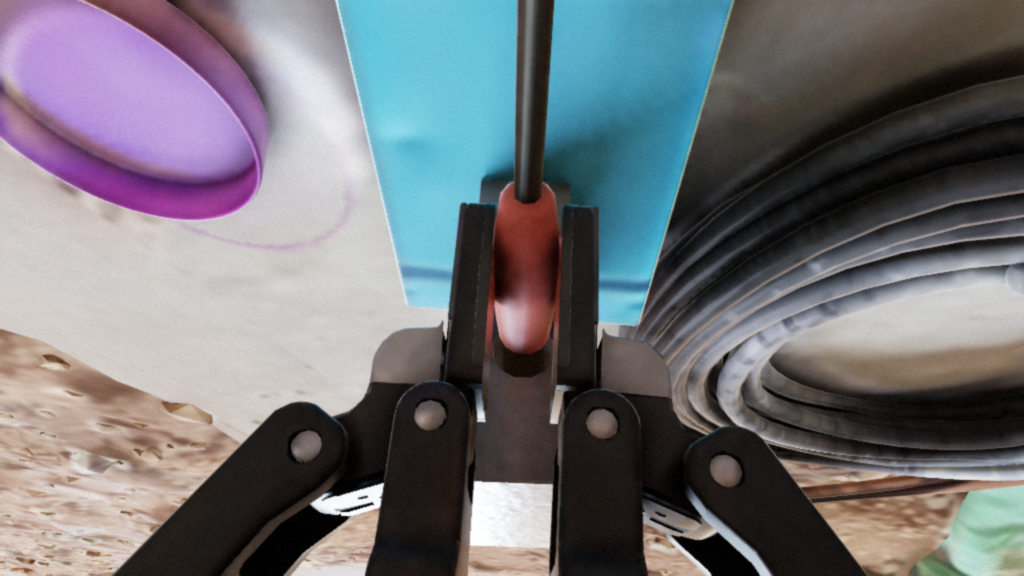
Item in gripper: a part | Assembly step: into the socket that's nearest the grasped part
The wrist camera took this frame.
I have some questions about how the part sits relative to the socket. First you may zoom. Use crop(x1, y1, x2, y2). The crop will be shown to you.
crop(430, 170, 670, 410)
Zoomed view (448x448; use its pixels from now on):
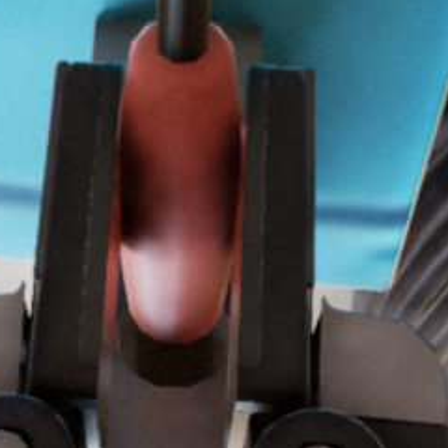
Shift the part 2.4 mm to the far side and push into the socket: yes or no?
No. That move goes the wrong way. Shift the part 2.4 mm to the near side. Then guide it straight in.
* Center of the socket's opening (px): (174, 334)
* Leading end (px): (175, 310)
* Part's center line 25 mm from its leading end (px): (179, 199)
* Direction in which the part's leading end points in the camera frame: [0.00, 0.56, 0.83]
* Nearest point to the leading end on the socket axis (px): (174, 326)
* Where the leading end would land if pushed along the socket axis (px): (175, 317)
